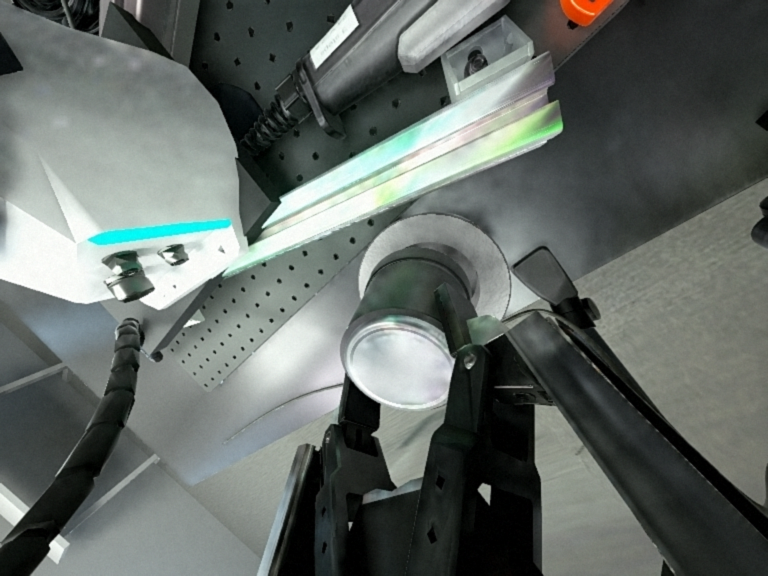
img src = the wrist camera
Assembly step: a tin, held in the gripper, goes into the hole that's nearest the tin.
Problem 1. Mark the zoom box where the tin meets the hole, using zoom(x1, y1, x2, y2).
zoom(300, 170, 550, 420)
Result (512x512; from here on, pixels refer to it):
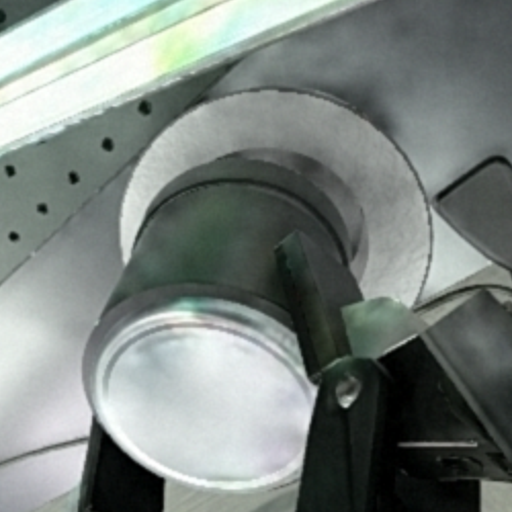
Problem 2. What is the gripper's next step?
Tilt the tin's rear end 4° left and 6° closer to the camera, pivoting on its leading end. Move the tin 6.3 mm right. Then guide it straight in.
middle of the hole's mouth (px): (261, 248)
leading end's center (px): (239, 260)
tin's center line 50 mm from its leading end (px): (221, 348)
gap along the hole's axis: 18.6 mm
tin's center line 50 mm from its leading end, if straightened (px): (212, 328)
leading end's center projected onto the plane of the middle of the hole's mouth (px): (246, 243)
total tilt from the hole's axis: 7°
